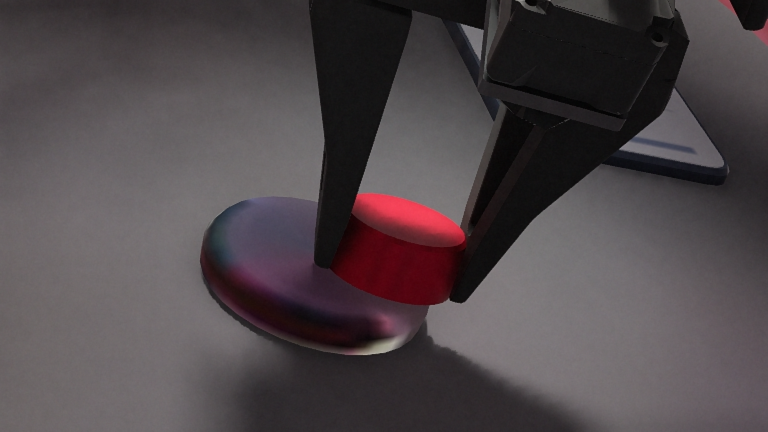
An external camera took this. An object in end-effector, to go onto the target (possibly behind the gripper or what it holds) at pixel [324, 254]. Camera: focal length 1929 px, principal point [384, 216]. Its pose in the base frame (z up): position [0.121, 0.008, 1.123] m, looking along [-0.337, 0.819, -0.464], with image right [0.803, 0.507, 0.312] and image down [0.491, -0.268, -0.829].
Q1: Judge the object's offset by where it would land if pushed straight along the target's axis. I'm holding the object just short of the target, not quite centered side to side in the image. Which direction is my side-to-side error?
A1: Rightward.

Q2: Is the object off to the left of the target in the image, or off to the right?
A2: It's off to the right.

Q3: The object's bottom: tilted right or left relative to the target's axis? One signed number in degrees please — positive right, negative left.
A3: 2.6

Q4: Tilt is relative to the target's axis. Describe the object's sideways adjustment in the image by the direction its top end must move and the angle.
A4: Right, 2.6°

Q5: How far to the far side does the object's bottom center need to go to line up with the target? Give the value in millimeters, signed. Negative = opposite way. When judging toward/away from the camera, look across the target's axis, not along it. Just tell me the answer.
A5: 6.1

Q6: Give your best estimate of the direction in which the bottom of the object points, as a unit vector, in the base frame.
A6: [0.10, -0.12, -0.99]

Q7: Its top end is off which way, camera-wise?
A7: Away from the camera.
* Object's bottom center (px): [387, 274]
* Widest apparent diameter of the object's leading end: 131 px
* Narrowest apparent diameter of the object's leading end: 46 px
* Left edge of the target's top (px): [221, 215]
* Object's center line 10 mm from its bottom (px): [400, 235]
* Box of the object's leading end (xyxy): [325, 245, 450, 305]
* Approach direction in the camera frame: [-0.31, 0.83, 0.46]
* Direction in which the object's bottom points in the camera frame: [-0.29, 0.90, 0.32]
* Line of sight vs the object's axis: 69.5°
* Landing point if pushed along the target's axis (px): [382, 289]
